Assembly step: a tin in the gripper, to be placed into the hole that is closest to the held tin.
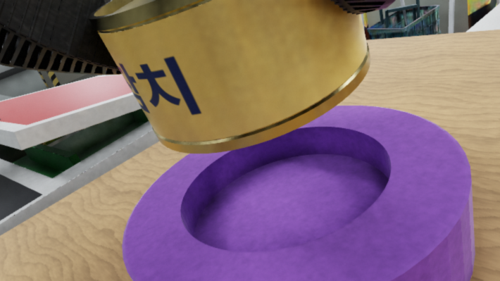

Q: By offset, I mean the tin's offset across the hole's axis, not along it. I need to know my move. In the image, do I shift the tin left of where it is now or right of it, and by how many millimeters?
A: Left of it, 1.6 mm
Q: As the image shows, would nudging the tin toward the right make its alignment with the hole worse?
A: Yes
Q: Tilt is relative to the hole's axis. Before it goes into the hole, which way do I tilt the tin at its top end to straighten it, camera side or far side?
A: Far side
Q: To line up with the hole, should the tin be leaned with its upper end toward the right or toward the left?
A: Its upper end should be leaned toward the right.
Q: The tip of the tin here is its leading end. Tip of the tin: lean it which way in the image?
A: Left
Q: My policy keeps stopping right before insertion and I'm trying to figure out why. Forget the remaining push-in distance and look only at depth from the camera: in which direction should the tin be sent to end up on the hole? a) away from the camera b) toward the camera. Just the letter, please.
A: b
